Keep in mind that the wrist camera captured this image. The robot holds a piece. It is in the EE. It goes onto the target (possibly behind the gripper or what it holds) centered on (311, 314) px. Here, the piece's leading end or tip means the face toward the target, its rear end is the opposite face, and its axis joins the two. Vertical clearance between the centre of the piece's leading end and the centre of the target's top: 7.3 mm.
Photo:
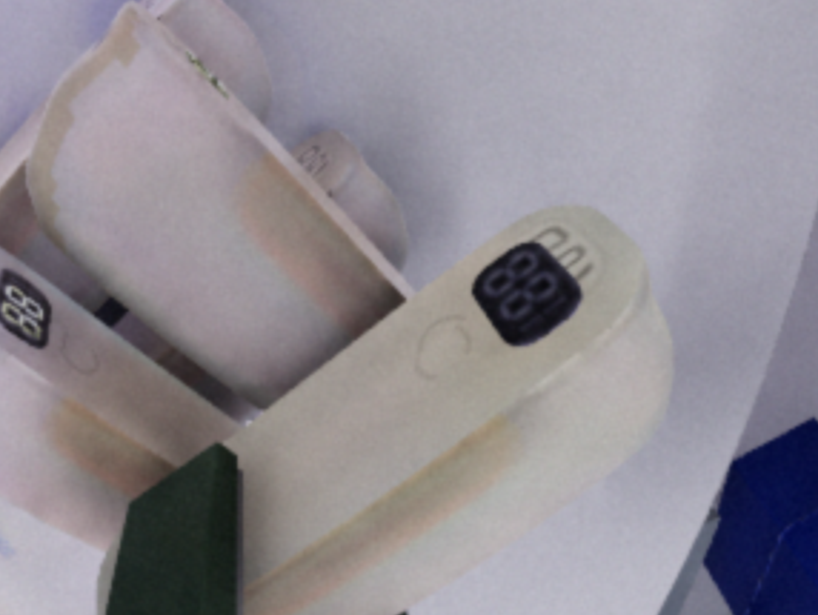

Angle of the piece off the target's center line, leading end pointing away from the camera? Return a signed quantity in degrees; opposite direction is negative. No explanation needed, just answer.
+1.2
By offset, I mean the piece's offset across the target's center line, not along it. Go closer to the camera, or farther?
Closer.
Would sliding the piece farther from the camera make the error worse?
Yes
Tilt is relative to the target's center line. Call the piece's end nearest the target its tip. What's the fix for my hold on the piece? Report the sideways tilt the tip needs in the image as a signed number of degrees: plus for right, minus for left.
-3.1°
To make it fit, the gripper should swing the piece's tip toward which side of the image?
Left
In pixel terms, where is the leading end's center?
(351, 419)
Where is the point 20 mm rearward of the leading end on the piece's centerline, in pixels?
(378, 498)
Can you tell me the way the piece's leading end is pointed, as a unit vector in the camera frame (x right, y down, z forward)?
[-0.19, -0.65, 0.74]
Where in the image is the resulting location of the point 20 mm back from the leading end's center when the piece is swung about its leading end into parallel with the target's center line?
(385, 497)
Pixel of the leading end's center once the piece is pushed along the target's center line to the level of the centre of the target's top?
(340, 395)
